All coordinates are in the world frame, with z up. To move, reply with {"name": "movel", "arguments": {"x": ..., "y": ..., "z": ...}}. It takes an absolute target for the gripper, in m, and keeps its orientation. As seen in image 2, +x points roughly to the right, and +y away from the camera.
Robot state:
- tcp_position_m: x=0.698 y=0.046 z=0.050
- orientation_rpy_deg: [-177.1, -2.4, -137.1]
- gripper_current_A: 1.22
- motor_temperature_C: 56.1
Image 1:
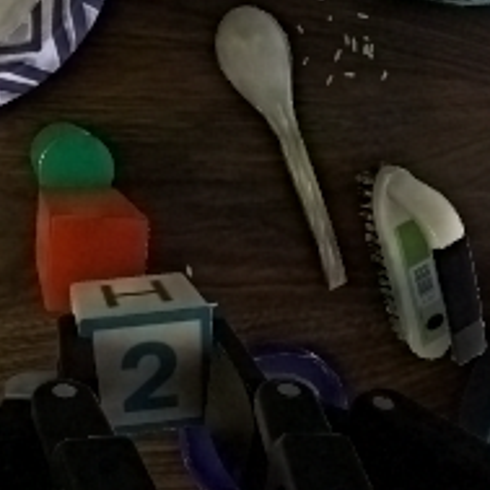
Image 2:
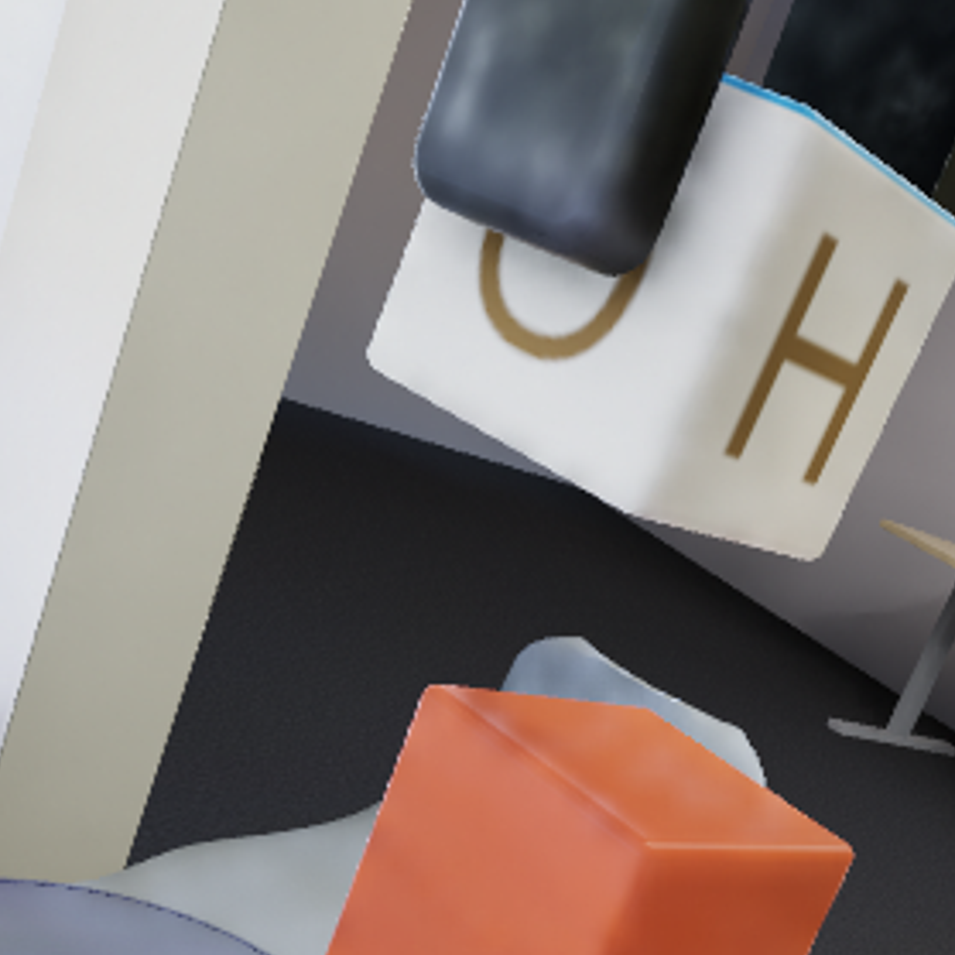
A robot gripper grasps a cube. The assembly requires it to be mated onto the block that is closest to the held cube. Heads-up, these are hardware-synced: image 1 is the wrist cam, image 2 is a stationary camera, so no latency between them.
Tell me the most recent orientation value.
[-177.1, -2.4, -137.1]
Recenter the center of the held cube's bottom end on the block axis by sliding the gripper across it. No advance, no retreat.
{"name": "movel", "arguments": {"x": 0.711, "y": 0.042, "z": 0.050}}
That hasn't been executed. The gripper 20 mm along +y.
{"name": "movel", "arguments": {"x": 0.698, "y": 0.066, "z": 0.050}}
